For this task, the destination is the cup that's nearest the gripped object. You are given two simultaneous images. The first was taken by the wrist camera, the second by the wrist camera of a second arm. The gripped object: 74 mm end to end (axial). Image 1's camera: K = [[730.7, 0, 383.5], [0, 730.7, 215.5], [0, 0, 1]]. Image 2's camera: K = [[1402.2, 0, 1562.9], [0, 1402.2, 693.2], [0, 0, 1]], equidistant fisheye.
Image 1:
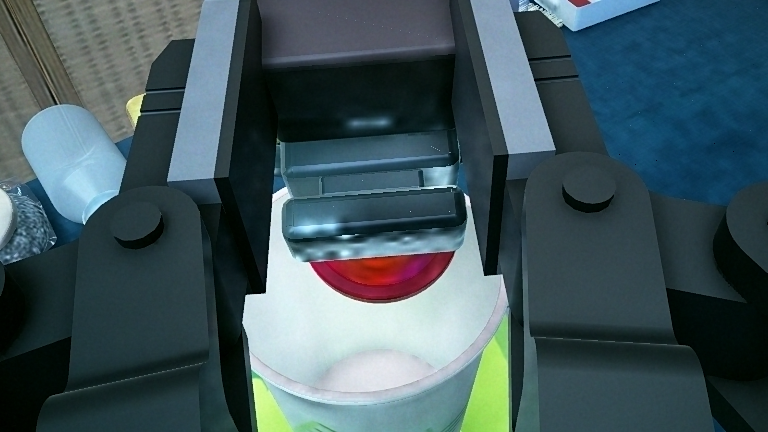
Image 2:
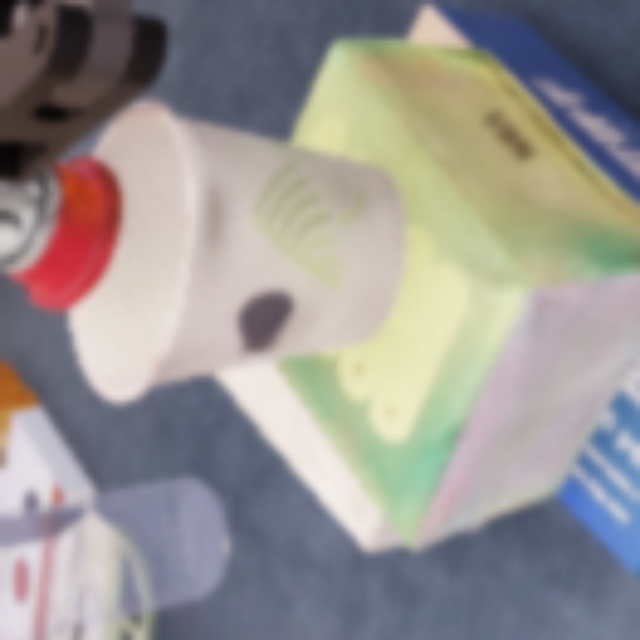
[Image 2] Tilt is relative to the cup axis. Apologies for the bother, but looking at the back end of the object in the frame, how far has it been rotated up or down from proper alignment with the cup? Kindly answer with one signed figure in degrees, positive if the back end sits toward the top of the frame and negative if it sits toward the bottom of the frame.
+13°
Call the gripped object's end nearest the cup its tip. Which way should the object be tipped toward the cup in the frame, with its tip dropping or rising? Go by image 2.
rising
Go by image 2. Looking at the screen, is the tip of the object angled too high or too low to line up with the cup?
Too low
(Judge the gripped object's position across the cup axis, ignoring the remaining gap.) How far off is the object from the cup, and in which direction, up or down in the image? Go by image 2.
4.1 mm up
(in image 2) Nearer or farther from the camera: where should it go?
nearer
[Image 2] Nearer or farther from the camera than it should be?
farther
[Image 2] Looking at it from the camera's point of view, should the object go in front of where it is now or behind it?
front
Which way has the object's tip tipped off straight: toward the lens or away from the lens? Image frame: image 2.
Away from the lens, by 15°.
